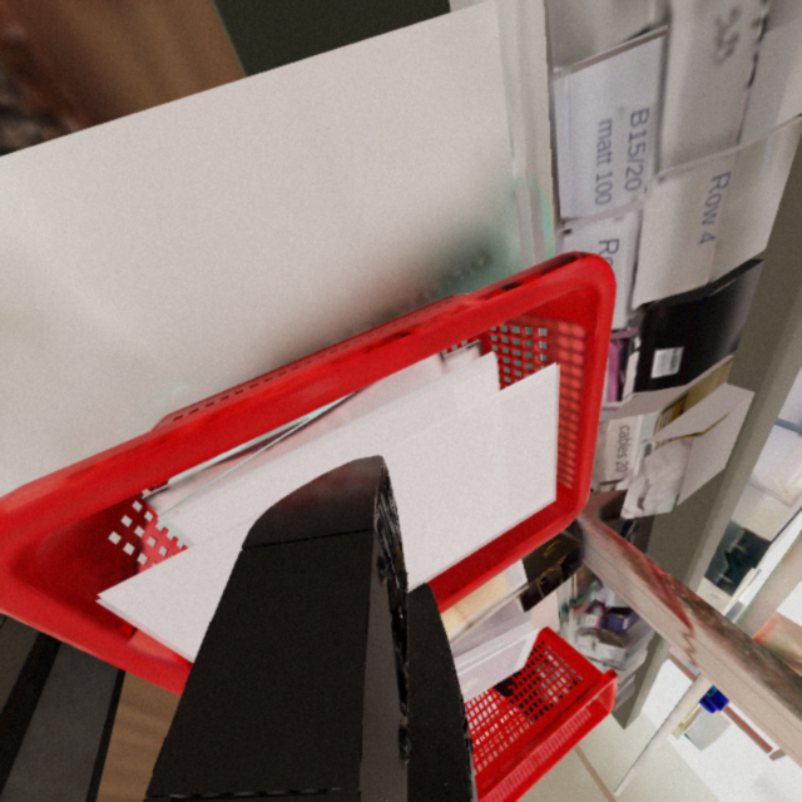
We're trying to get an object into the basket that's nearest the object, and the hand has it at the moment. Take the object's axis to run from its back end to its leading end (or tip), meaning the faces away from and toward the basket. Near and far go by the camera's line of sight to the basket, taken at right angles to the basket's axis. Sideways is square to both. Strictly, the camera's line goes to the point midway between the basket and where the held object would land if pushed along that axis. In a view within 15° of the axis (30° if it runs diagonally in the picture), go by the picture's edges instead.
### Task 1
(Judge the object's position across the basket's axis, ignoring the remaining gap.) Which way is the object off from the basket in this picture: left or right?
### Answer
left
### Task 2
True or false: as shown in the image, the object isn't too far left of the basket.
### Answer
False
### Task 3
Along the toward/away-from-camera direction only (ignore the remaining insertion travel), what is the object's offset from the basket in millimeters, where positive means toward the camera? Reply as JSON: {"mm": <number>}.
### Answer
{"mm": 17}
